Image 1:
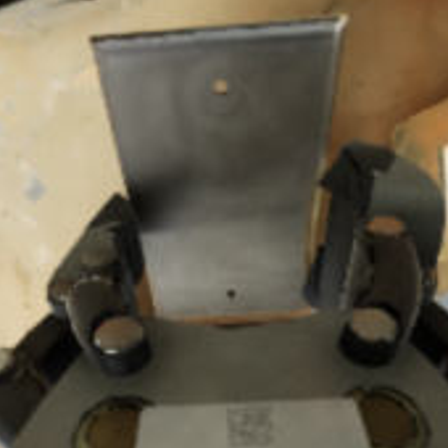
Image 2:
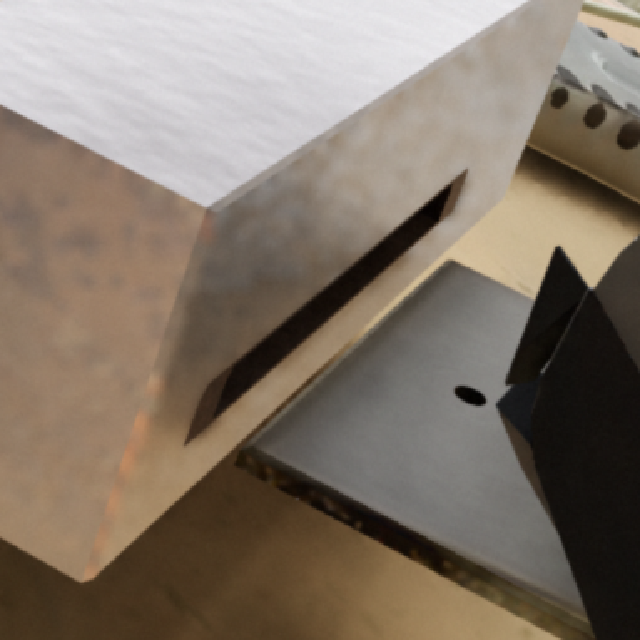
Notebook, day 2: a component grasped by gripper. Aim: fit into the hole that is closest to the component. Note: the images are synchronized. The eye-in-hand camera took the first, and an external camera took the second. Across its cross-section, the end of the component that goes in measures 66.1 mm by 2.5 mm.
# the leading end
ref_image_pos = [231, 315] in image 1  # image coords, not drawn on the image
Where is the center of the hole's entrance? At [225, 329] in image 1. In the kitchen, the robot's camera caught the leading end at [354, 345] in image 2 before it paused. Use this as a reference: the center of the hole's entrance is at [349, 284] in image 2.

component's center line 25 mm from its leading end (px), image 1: [229, 273]
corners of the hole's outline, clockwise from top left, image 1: [148, 330], [301, 319], [304, 329], [147, 340]
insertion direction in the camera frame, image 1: [0.04, 0.69, 0.73]
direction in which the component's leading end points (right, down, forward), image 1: [0.03, 0.69, 0.72]
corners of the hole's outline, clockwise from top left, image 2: [230, 369], [454, 181], [438, 221], [212, 419]
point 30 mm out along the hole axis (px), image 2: [583, 401]
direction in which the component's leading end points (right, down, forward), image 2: [-0.87, -0.44, 0.23]
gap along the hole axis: 3.8 mm
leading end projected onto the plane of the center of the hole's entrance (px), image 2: [325, 331]
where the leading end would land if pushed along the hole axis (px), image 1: [231, 320]
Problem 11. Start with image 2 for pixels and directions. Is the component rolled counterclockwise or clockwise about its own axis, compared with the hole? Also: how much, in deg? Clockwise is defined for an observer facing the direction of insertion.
clockwise, 1 degree
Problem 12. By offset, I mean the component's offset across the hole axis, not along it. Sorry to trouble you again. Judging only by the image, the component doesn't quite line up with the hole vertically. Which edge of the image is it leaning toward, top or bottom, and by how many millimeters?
Bottom, 6.0 mm
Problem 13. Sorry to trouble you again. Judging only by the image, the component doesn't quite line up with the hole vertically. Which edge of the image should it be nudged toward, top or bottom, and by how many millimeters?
Top, 6.0 mm
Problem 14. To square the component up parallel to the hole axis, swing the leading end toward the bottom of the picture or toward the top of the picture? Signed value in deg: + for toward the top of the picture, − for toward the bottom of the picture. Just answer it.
0
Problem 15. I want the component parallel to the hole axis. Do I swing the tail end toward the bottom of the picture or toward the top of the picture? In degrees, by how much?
0 degrees
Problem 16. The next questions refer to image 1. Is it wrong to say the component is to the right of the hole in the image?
No
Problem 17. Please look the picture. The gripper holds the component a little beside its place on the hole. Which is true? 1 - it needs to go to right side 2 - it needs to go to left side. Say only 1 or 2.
2
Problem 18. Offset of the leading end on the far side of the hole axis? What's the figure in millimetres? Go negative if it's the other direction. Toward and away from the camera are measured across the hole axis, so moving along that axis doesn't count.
5.4
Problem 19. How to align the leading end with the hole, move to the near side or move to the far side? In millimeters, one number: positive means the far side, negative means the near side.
-5.4
